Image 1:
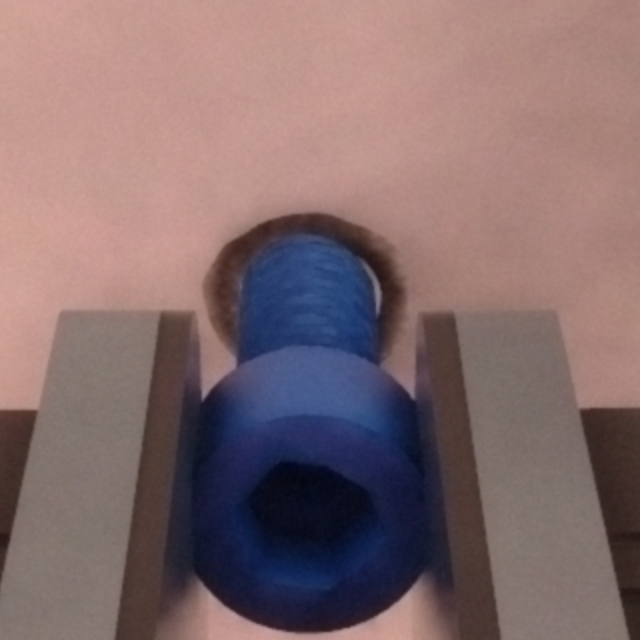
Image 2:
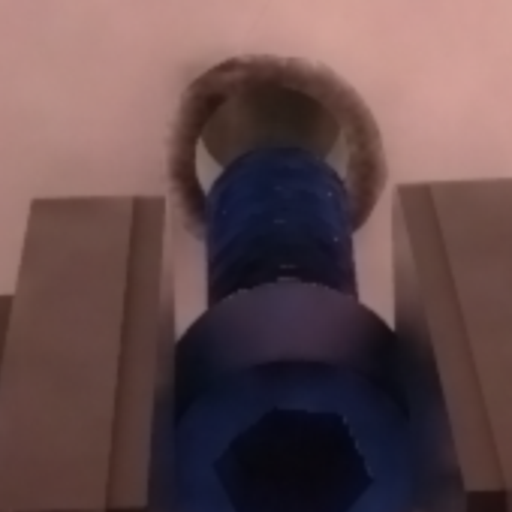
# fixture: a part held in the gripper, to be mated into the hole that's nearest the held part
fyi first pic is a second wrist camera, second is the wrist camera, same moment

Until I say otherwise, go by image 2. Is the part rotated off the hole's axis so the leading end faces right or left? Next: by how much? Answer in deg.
0°
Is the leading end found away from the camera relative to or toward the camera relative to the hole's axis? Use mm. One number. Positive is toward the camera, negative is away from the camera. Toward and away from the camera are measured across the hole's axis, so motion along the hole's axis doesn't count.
-2
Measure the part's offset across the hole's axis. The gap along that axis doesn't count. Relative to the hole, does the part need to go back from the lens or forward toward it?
Forward toward the lens, 2 mm.
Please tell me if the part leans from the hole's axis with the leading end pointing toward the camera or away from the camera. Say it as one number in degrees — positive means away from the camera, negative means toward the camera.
-10
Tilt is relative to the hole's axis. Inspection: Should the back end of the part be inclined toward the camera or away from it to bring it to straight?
The back end should be inclined 10° toward the camera.
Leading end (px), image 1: (307, 296)
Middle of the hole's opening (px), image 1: (309, 300)
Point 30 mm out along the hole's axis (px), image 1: (313, 627)
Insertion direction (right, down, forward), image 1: [0.02, -0.59, 0.81]
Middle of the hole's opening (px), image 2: (272, 160)
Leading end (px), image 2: (276, 206)
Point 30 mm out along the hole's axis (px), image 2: (283, 341)
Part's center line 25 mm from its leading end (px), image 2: (291, 440)
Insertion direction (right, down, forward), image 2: [0.00, -0.19, 0.98]
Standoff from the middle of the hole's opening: 3 mm
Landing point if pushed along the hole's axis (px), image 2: (275, 193)
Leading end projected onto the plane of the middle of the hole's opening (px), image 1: (307, 273)
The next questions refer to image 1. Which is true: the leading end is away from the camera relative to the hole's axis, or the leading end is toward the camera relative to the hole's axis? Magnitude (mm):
Toward, 2 mm
